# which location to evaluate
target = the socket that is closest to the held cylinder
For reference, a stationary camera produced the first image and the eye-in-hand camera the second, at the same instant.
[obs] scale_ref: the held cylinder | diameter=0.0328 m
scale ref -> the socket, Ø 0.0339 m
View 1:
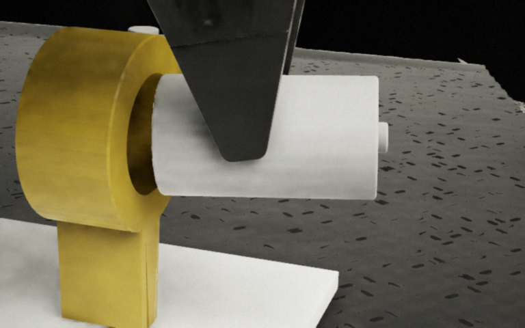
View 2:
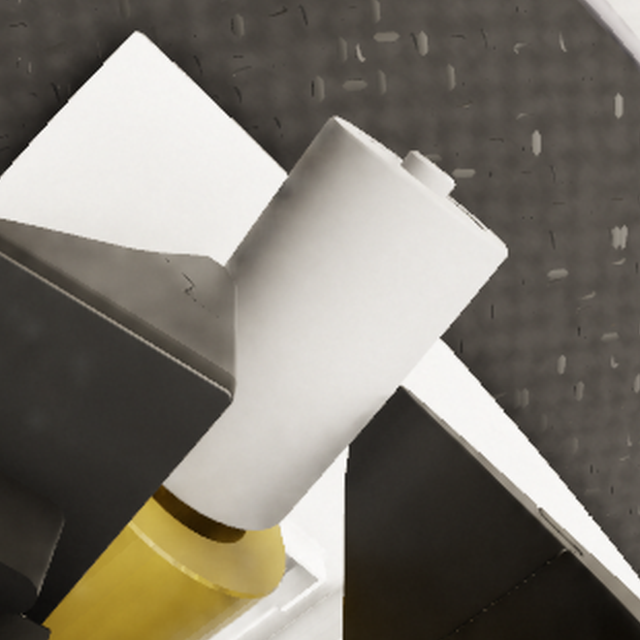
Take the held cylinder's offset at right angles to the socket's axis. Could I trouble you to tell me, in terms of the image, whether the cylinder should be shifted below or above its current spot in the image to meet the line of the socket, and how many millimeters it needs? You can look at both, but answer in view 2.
Above, 2.9 mm
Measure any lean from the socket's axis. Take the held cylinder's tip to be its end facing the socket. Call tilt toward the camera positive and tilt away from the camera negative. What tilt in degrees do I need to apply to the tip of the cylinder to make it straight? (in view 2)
+6.8°
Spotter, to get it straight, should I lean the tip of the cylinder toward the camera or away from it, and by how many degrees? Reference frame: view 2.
Toward the camera, 6.8°
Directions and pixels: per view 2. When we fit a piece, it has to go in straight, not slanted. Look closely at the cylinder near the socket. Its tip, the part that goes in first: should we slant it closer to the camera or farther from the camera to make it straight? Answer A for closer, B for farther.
A
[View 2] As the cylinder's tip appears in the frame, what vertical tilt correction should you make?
Tip tilted up
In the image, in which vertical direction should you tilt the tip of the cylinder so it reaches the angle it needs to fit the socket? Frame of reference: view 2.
Up
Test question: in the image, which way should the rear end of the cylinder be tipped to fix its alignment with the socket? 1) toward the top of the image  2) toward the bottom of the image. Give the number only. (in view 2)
2
